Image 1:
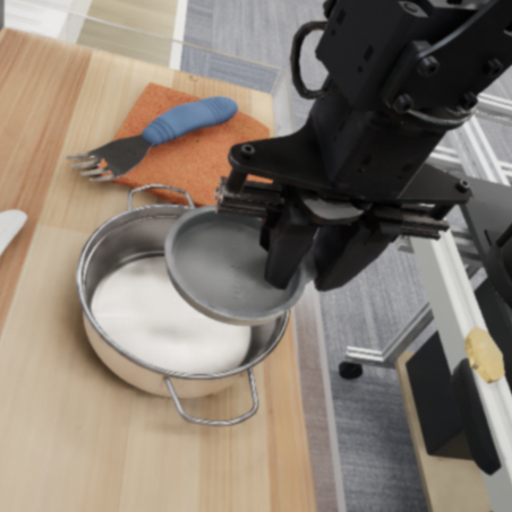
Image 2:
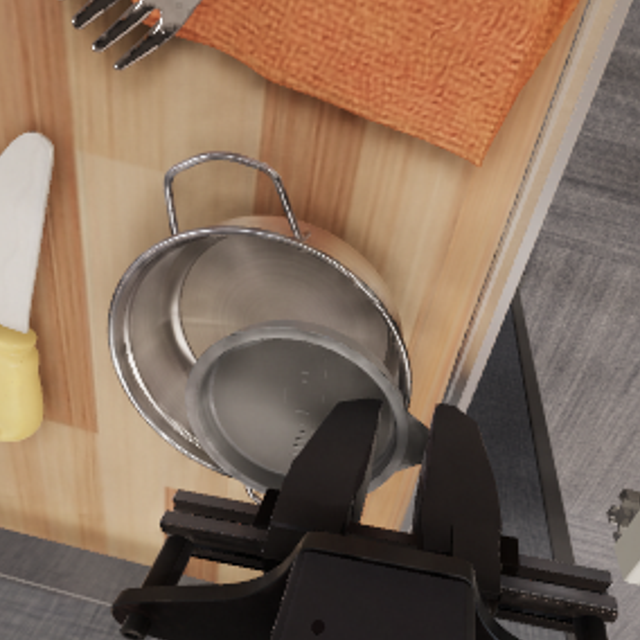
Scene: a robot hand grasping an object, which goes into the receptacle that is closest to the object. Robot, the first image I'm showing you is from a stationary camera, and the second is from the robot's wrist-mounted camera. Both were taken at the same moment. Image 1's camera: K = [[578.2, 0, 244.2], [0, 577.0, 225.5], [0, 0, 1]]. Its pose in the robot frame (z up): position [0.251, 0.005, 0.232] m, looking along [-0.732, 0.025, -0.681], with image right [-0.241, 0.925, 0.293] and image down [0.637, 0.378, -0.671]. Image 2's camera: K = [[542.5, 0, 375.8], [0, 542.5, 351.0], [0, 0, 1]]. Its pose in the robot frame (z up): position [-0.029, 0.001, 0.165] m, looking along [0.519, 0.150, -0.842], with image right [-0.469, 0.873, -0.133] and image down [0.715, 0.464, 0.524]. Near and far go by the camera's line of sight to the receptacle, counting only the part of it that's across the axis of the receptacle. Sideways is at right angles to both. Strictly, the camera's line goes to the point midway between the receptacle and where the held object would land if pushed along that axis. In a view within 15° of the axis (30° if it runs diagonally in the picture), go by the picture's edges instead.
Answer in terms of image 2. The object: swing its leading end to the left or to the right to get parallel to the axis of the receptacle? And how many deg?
0°
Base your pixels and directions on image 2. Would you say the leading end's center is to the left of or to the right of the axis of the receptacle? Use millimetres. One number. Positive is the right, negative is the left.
16.5
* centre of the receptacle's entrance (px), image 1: x=188, y=280
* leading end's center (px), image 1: x=232, y=268
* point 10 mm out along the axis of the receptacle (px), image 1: x=193, y=266
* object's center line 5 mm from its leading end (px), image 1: x=235, y=261
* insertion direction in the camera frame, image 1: [-0.29, 0.67, 0.68]
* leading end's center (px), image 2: x=302, y=408
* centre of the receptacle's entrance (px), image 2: x=256, y=376
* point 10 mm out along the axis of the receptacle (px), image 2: x=245, y=395
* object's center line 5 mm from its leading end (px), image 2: x=297, y=419
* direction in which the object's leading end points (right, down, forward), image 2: [0.14, -0.52, 0.84]
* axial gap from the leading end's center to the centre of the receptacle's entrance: 11.1 mm
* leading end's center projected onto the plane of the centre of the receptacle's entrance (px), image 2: x=311, y=386
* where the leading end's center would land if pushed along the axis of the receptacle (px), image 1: x=226, y=283
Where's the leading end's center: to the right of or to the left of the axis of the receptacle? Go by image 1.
right
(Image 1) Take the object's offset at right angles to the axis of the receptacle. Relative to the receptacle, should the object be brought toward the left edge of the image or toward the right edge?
It should be brought toward the left edge.
